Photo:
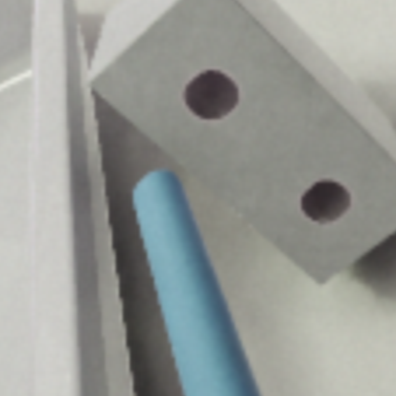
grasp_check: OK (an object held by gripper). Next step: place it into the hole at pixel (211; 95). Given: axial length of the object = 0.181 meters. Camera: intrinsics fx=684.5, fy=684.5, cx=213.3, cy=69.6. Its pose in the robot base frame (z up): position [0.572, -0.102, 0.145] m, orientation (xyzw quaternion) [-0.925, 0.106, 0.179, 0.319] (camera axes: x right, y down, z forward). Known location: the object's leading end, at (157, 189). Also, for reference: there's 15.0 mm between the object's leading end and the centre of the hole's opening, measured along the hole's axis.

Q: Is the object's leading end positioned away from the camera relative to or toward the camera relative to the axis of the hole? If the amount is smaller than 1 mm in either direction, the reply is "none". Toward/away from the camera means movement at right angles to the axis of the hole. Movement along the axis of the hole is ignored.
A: away
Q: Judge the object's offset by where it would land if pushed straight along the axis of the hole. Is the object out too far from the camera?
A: Yes
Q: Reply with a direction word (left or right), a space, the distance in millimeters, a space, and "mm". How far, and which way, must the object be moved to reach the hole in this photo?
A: right 9 mm
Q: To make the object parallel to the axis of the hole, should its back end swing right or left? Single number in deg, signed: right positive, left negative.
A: -12
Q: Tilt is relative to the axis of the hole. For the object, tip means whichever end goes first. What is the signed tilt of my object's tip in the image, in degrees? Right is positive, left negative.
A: -12°
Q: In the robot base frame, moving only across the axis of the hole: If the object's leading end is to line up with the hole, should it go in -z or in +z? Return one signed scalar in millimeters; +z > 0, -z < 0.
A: 3
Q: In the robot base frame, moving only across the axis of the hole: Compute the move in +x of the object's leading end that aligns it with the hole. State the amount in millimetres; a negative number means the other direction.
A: 11
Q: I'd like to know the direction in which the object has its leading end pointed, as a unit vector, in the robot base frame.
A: [-0.34, 0.88, -0.34]
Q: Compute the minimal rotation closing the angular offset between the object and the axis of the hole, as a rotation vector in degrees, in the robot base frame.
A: [-4, -5, -10]
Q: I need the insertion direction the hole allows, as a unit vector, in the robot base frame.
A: [-0.15, 0.89, -0.43]
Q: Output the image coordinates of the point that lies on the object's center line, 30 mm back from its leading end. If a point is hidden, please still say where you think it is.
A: (202, 331)
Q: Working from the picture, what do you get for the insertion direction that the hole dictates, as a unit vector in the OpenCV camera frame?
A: [-0.04, -0.41, 0.91]
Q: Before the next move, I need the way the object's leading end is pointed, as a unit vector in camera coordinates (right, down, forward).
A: [-0.25, -0.39, 0.89]
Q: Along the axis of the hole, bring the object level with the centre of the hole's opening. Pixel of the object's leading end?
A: (160, 140)
